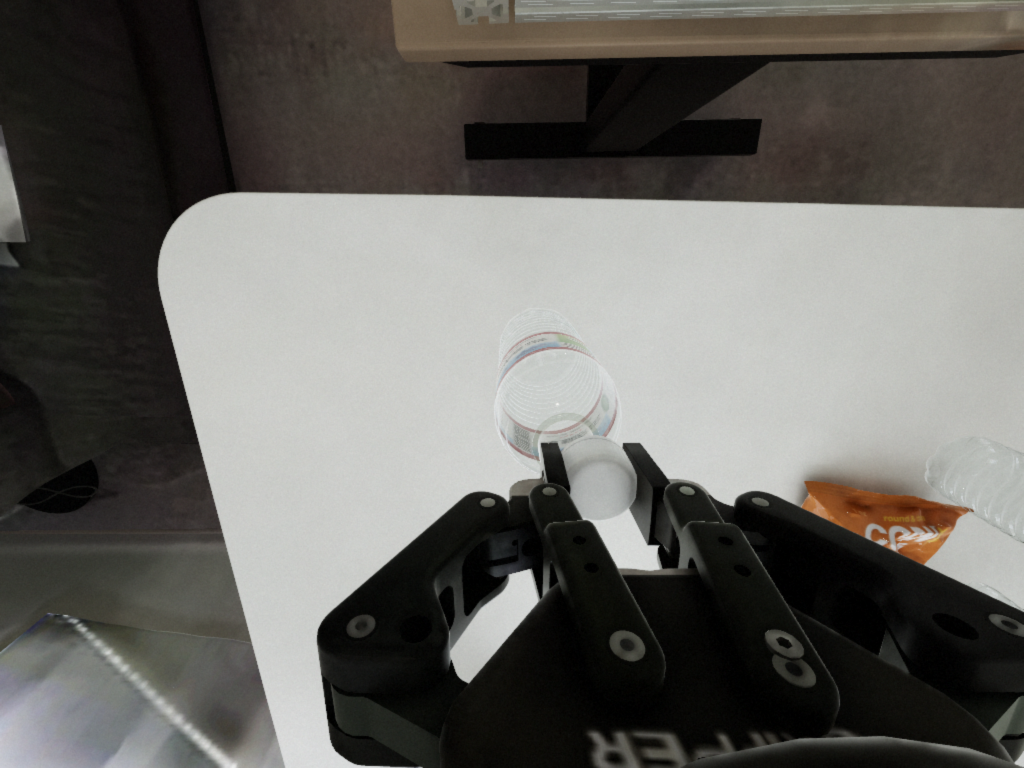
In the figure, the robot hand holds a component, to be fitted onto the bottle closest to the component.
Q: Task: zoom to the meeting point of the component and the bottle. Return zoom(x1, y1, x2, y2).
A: zoom(510, 360, 680, 530)
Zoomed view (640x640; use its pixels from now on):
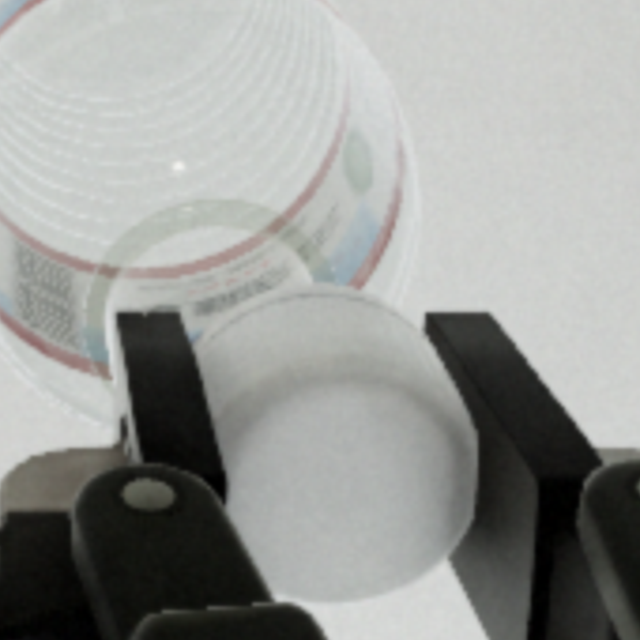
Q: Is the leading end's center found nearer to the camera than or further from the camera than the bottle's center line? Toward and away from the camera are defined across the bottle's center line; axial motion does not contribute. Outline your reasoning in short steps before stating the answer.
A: Leading end at [308, 409], bottle at [213, 323]
Gap along the axis ≈ 18.6 mm
Pushed straight on, it lands at [277, 324]
Its miss has a component of 19.6 px further from the camera
Scale that way ≈ 7.76 px/mm
Offset = 19.6 / 7.76 = 2.5 mm
=> Further
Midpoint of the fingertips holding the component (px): [294, 390]
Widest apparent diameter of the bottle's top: 261 px
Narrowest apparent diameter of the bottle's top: 230 px
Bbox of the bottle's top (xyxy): [85, 203, 341, 436]
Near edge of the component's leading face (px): [270, 289]
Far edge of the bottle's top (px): [248, 430]
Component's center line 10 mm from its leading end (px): [326, 459]
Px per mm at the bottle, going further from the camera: 7.8
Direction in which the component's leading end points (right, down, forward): [0.00, -0.29, 0.96]
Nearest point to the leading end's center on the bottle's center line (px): [237, 408]
